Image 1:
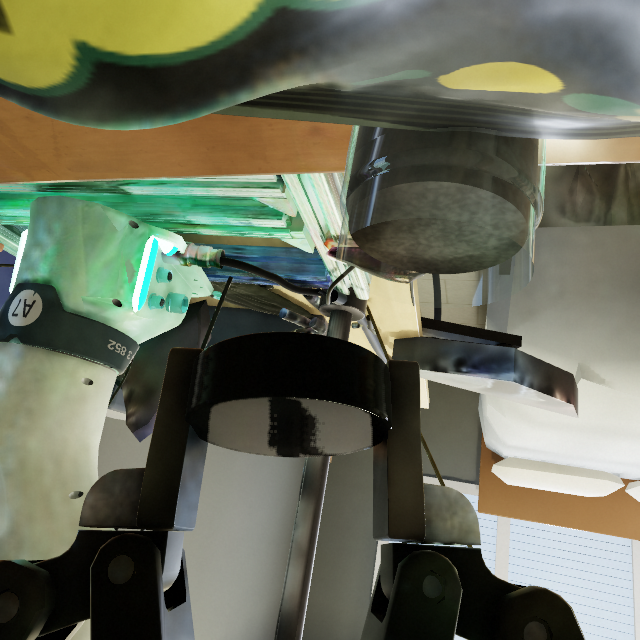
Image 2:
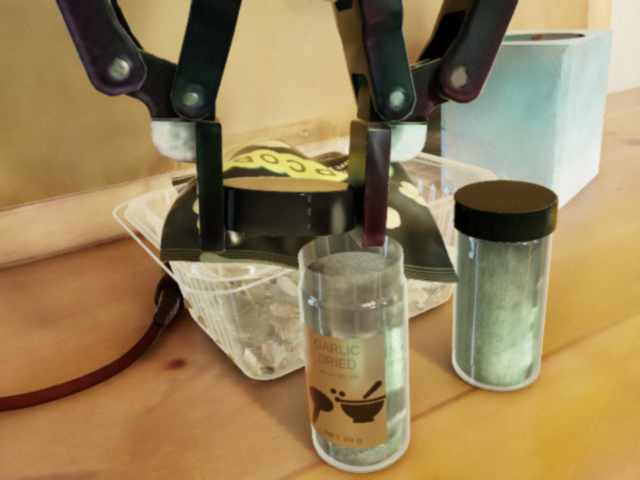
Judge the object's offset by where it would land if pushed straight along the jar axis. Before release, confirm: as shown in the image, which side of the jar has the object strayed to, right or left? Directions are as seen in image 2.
Left
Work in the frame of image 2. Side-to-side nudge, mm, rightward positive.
21 mm
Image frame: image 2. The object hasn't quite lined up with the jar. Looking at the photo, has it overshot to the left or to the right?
It has overshot to the left.
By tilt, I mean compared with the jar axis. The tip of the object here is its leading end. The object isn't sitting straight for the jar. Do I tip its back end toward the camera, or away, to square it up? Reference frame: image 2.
Toward
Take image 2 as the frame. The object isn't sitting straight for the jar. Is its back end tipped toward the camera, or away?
Away
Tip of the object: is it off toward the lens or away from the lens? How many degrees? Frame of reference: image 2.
Toward the lens, 12°
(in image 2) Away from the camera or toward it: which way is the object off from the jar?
toward
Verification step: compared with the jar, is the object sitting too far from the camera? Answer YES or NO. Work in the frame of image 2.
NO
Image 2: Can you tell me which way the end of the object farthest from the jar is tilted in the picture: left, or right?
Right
